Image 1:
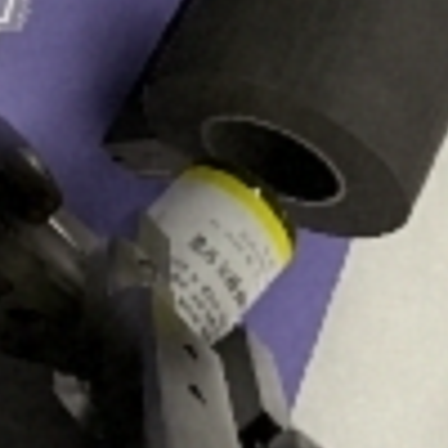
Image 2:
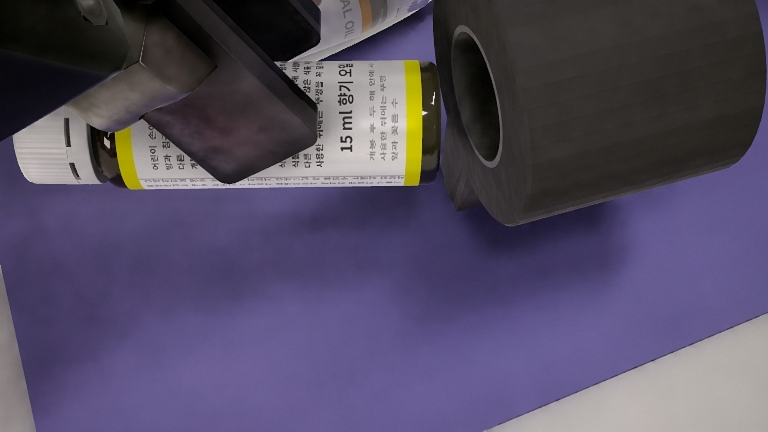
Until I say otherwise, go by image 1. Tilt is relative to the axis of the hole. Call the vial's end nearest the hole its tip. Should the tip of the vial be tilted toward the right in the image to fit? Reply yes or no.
no

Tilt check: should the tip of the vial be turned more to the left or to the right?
left

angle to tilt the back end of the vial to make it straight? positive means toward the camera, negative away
-8°

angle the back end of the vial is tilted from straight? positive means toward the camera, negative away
+8°

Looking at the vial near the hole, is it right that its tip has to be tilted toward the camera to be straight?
Yes

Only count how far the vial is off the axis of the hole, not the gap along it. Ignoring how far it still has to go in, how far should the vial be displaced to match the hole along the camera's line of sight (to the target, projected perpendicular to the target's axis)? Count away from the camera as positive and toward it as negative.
-4 mm

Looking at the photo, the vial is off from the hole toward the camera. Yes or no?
No

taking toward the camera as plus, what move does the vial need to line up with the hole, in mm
+4 mm
